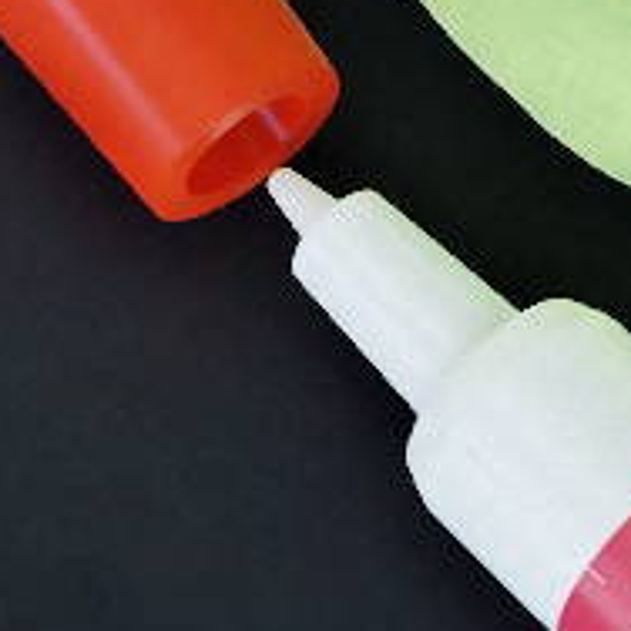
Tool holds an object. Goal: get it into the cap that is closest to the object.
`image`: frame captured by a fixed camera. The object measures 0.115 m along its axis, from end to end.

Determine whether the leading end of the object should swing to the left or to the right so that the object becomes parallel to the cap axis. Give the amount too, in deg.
Right, 7°
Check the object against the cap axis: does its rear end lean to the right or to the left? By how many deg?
Right, 7°
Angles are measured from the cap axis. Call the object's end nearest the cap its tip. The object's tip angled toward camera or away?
away
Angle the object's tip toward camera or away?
toward
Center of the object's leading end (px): (275,176)
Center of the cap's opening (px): (248,146)
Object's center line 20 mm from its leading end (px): (469,363)
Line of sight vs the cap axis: 70°
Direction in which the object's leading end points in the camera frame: [-0.66, -0.63, 0.41]
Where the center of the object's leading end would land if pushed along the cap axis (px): (252,147)
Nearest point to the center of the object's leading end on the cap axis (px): (270,175)
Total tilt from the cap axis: 8°
